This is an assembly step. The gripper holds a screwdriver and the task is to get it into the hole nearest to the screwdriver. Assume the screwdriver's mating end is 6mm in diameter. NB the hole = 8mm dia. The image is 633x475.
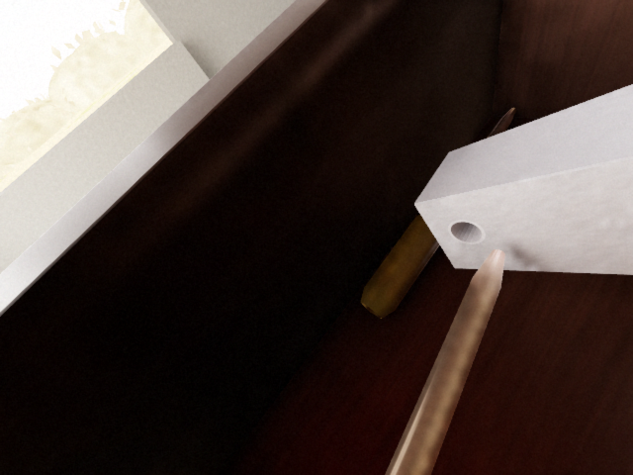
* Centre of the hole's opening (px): (465, 232)
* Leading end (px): (498, 253)
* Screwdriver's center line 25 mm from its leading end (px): (464, 336)
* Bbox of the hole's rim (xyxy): [450, 221, 482, 242]
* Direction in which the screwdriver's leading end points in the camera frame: [0.59, -0.69, 0.41]
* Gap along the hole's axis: 4.6 mm
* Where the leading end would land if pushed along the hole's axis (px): (503, 241)
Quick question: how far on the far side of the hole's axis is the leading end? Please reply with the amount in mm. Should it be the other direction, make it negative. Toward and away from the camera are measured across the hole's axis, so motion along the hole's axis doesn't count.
-1.0
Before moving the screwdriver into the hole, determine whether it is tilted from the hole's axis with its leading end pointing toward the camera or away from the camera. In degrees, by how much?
0.8° toward
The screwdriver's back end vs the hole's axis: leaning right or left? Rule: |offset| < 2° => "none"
none
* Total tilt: 0.9°
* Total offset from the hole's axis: 8.9 mm
